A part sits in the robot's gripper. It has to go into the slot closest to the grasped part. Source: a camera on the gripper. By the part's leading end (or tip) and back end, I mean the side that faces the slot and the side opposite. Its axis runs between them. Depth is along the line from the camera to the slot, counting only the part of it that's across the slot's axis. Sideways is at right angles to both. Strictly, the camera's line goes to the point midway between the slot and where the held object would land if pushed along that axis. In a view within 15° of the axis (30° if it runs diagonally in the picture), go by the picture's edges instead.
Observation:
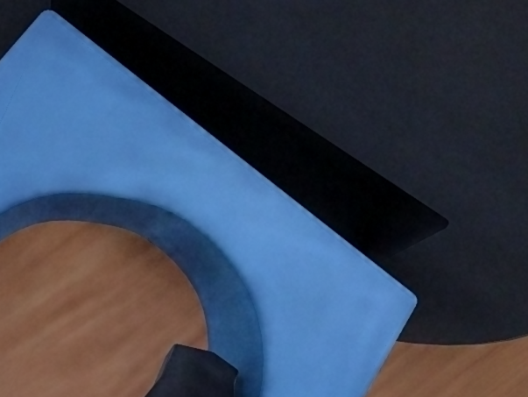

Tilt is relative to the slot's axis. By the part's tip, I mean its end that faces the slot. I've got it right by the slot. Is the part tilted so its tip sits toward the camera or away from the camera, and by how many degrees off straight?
Tip toward the camera, 10°
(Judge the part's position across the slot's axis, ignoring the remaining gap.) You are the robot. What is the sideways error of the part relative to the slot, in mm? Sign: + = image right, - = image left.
+2 mm
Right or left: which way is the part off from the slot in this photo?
It's off to the right.
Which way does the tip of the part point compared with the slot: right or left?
Right
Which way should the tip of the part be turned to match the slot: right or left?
Left
